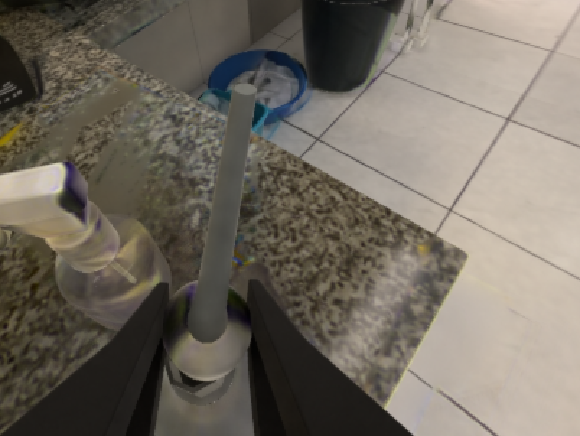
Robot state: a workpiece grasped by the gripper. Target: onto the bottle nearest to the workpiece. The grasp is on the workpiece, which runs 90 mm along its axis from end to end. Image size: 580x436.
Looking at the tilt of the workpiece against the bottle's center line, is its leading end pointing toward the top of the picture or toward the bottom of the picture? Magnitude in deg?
Up, 4.2°

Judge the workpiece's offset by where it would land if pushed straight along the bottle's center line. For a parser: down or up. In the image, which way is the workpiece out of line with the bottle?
up

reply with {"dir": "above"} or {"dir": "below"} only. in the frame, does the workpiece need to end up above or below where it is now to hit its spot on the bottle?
{"dir": "below"}

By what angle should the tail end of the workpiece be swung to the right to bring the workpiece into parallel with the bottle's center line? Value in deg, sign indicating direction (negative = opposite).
-9.3

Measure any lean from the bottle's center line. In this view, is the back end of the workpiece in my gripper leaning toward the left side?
No
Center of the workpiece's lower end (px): (206, 334)
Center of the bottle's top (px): (193, 356)
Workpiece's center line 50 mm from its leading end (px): (208, 296)
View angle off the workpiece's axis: 8.0°
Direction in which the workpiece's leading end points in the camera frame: [-0.04, 0.56, 0.83]

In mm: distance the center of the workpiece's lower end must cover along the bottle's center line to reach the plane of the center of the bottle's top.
Can't tell exactly from nearly end-on: roughly 0 to 13 mm. A side view would settle it.
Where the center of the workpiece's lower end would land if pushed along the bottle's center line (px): (208, 338)
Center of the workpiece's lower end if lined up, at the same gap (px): (190, 353)
